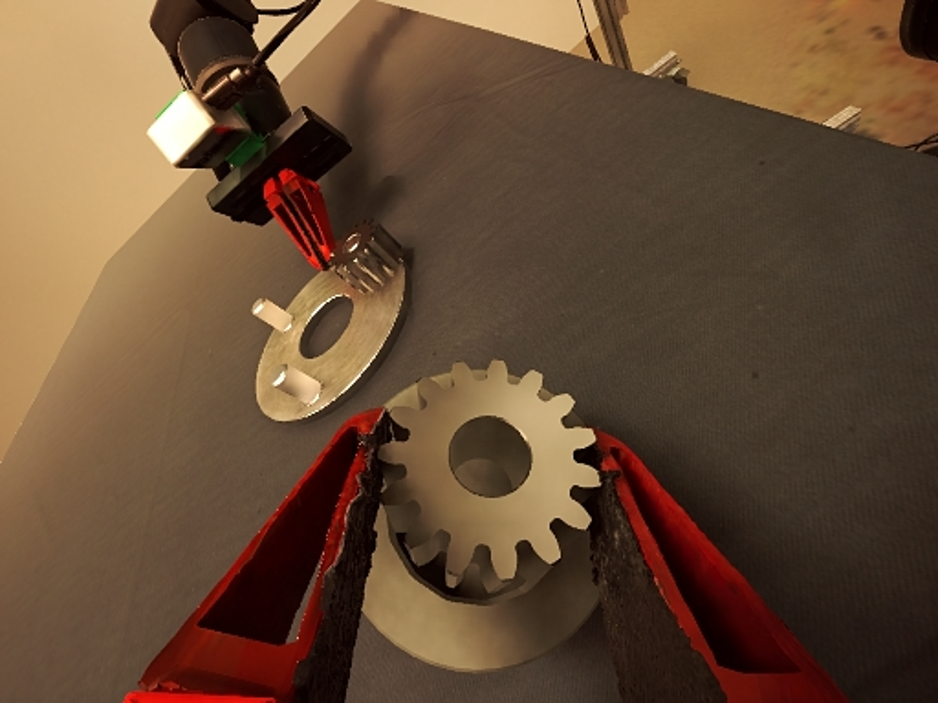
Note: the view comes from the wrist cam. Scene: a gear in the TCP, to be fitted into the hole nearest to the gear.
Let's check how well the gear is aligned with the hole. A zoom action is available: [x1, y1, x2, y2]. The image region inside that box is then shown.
[330, 370, 660, 700]
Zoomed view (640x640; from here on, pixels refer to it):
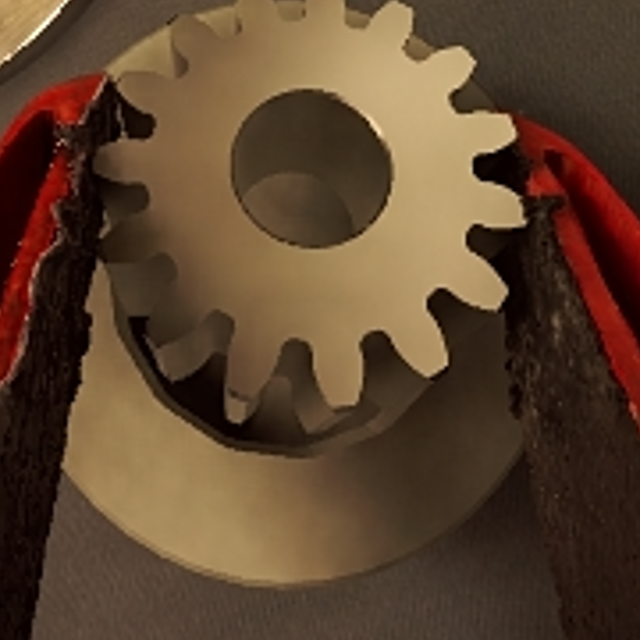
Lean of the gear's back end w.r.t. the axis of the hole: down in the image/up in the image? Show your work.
Leading end at (292, 234)
20 mm back along its center line: (306, 181)
If it were straight, that would be at (301, 206)
The difference has a component of 25.2 px up in the image
At about 10.14 px/mm, that's 25.2 / 10.14 = 2.5 mm
Its back end leans asin(2.5 / 20) = 7° that way, so its leading end points down in the image
Answer: up
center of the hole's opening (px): (287, 251)
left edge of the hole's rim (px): (107, 251)
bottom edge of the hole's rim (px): (289, 459)
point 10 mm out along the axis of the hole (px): (291, 242)
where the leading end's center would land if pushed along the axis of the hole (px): (288, 246)
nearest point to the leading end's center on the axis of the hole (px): (292, 240)
